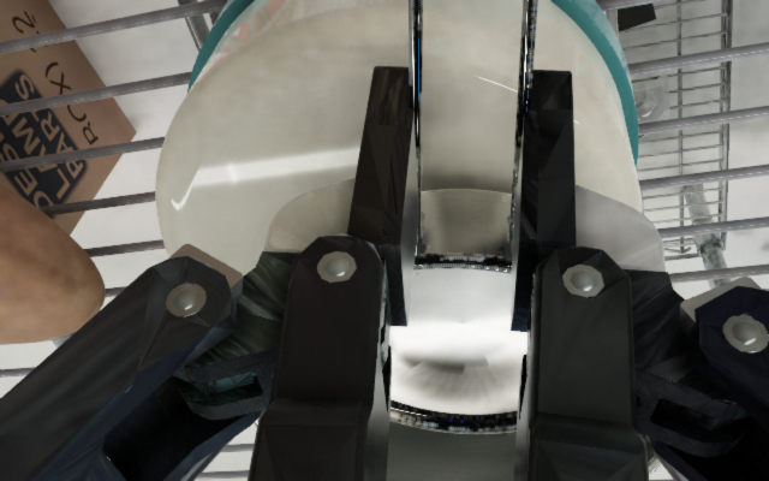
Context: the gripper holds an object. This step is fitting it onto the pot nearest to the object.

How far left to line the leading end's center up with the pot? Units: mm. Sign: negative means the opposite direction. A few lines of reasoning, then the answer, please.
Leading end at (463, 319), pot at (385, 261)
Gap along the axis ≈ 3.6 mm
Pushed straight on, it lands at (463, 309)
Its miss has a component of 83.1 px right
Scale that way ≈ 4.07 px/mm
Offset = 83.1 / 4.07 = 20.4 mm
Answer: +20.4
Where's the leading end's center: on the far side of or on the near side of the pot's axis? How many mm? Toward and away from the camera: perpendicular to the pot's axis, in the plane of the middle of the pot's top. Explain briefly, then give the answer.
Leading end at (463, 319), pot at (385, 261)
Gap along the axis ≈ 3.6 mm
Pushed straight on, it lands at (463, 309)
Its miss has a component of 37.4 px to the far side
Scale that way ≈ 2.94 px/mm
Offset = 37.4 / 2.94 = 12.7 mm
Answer: 12.7 mm to the far side
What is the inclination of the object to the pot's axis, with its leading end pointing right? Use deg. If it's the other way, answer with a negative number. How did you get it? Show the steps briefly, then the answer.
Leading end at (463, 319)
20 mm back along its center line: (460, 386)
If it were straight, that would be at (459, 382)
The difference has a component of 1.9 px right
At about 4.4 px/mm, that's 1.9 / 4.4 = 0.4 mm
Its back end leans asin(0.4 / 20) = 1° that way, so its leading end points left
Answer: -1
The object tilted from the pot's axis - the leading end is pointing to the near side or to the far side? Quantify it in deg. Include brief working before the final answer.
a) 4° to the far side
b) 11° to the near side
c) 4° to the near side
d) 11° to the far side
If it were straight, the object would be seen about 46° from end-on
It's seen about 50° from end-on
Its back end leans 50 - 46 = 4° to the far side, so its leading end points to the near side
Answer: c
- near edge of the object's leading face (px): (487, 185)
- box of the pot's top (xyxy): [163, 54, 619, 404]
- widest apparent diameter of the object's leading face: 357 px
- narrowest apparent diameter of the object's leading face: 233 px
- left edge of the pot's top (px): (164, 234)
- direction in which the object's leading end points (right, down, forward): [0.10, -0.69, 0.71]
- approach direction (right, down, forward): [0.12, -0.64, 0.75]
